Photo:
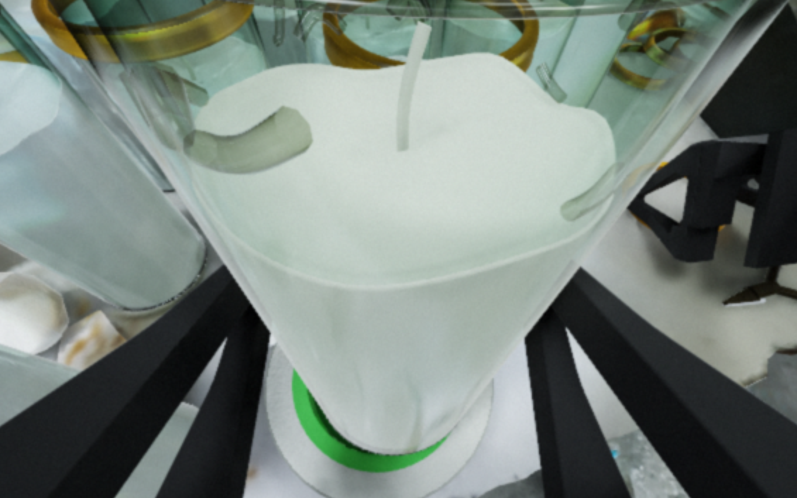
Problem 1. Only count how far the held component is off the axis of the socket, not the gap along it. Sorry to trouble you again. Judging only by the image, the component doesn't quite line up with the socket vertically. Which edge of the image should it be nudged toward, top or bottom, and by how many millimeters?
Top, 1.6 mm
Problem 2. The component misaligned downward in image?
Yes
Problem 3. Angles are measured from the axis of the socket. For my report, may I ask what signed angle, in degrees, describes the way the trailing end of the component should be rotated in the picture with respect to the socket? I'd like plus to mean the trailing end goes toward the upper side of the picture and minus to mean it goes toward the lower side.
-6°
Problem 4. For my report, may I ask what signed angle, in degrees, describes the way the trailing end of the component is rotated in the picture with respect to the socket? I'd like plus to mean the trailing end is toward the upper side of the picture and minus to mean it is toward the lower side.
+6°
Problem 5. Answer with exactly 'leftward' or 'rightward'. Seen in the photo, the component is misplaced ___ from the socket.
rightward
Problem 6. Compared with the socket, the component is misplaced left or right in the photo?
Right
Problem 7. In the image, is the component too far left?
No
